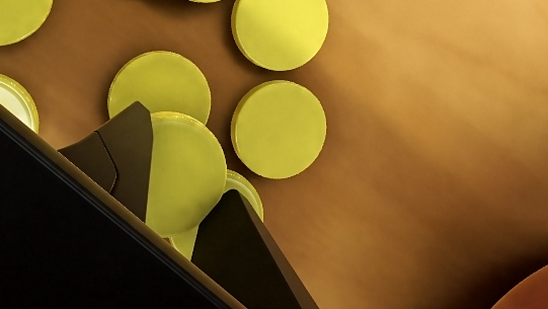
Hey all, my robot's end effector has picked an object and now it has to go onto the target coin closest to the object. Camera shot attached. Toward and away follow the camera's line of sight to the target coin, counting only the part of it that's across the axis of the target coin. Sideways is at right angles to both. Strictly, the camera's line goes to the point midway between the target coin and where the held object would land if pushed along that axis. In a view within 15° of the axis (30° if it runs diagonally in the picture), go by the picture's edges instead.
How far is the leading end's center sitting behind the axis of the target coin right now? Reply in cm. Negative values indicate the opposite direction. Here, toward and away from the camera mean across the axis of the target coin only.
+0.92
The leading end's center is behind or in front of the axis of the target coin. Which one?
Behind
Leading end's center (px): (164, 171)
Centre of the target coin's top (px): (161, 104)
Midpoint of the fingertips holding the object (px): (170, 162)
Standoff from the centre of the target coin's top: 1.65 cm
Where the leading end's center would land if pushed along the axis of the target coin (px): (153, 147)
